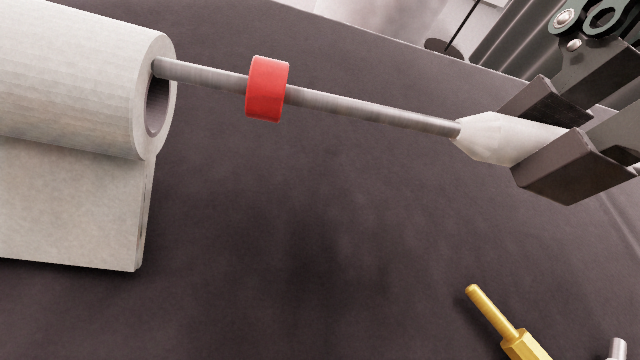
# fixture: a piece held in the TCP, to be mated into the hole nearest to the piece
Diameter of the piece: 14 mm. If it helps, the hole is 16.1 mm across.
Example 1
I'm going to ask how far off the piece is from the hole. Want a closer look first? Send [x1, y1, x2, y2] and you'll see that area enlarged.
[10, 0, 370, 360]
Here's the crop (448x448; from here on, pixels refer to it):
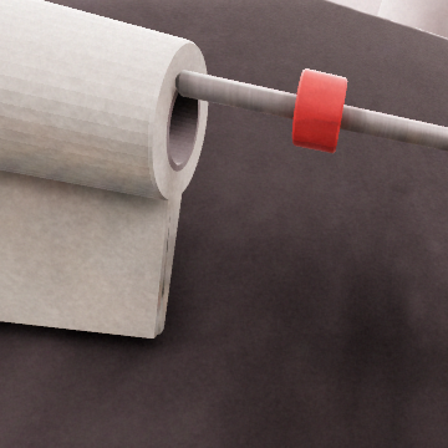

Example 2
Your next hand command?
Tilt the piece's rear end 2° away from the viewer, pivoting on its leading end. Move the piece 7.3 mm toward the bottom of the picture and 7.7 mm away from the viewer. Then guide it straight in.
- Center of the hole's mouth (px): (184, 124)
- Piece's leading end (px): (178, 82)
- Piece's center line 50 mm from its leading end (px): (446, 139)
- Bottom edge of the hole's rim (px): (179, 164)
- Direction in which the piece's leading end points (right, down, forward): [-0.97, -0.16, -0.17]

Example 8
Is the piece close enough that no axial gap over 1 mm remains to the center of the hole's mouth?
Yes
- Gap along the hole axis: 0.3 mm
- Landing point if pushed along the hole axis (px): (176, 81)
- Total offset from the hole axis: 10.6 mm
